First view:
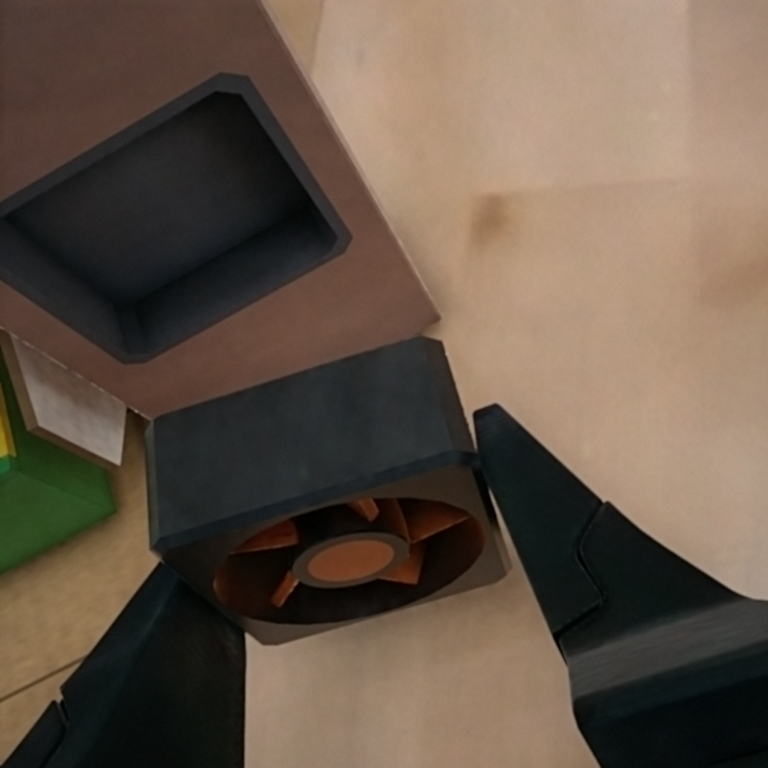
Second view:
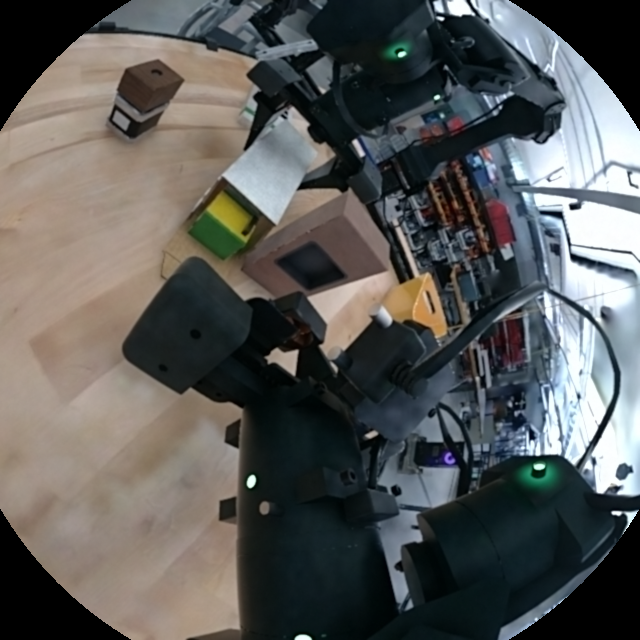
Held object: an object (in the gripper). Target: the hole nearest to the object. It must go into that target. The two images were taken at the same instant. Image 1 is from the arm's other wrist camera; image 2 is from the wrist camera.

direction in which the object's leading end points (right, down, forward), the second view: [0.16, -0.73, 0.67]
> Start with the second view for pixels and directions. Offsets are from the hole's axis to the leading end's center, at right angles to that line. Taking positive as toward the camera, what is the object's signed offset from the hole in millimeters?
-15 mm
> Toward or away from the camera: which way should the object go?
Toward the camera
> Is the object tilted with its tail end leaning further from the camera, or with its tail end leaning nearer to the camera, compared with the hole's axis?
nearer
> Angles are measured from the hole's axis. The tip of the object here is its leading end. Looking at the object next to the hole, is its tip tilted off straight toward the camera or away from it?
Its tip is tilted off away from the camera.
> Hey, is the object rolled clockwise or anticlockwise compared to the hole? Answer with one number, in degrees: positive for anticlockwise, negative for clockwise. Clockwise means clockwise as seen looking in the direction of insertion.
-7.0
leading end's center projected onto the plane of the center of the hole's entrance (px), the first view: (252, 259)
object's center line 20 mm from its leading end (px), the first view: (352, 568)
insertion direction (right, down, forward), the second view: [0.20, -0.85, 0.50]
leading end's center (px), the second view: (294, 314)
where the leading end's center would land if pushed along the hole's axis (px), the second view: (304, 278)
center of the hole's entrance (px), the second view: (310, 269)
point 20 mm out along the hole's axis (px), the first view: (211, 340)
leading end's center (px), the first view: (329, 446)
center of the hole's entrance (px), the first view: (176, 242)
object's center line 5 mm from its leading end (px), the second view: (292, 319)
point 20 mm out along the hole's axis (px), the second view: (304, 287)
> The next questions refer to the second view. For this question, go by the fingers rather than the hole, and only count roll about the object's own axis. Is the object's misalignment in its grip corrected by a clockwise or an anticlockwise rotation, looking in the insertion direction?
Anticlockwise
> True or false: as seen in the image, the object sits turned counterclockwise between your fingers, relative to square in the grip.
False
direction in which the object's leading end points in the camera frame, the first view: [-0.20, -0.79, 0.58]
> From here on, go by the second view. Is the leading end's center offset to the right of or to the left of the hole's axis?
left
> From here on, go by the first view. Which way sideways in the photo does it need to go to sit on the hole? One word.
left
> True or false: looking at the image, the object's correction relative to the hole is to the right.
False
